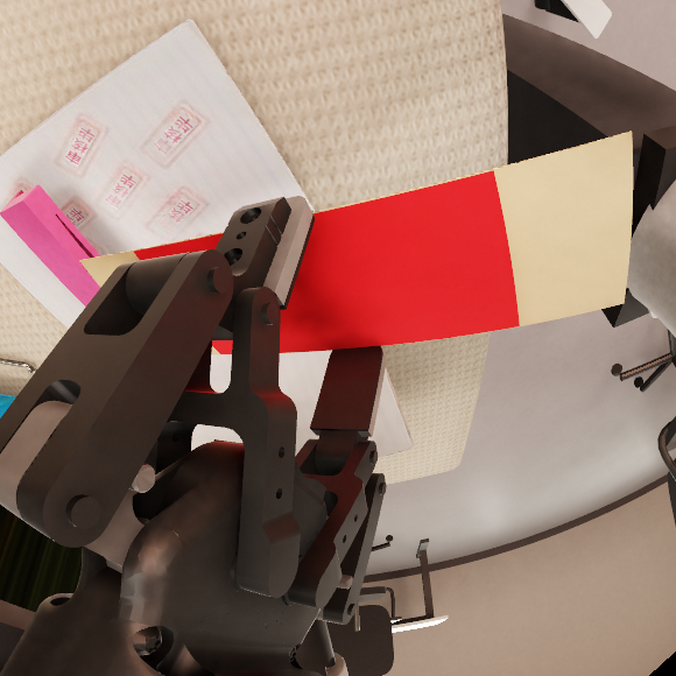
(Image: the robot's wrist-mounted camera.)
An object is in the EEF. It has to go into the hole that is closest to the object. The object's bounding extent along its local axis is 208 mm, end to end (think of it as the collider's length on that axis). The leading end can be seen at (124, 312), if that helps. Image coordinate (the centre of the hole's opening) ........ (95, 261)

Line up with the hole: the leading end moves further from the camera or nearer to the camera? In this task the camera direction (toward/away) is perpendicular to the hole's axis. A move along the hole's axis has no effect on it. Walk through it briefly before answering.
Leading end at (124, 312), hole at (95, 261)
Gap along the axis ≈ 37.9 mm
Pushed straight in, it lands at (84, 314)
Its miss has a component of 19.2 px nearer to the camera
Scale that way ≈ 1.51 px/mm
Offset = 19.2 / 1.51 = 12.7 mm
Final answer: further

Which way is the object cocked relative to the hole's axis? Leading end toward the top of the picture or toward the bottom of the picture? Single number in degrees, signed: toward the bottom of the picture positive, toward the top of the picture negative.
-1

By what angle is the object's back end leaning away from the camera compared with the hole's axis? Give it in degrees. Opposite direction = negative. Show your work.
Leading end at (124, 312)
50 mm back along its center line: (205, 306)
If it were straight, that would be at (197, 307)
The difference has a component of 8.8 px further from the camera
At about 1.75 px/mm, that's 8.8 / 1.75 = 5.0 mm
Its back end leans asin(5.0 / 50) = 6° that way, so its leading end points nearer to the camera
Final answer: 6

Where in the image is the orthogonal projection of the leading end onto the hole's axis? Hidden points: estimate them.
(135, 252)
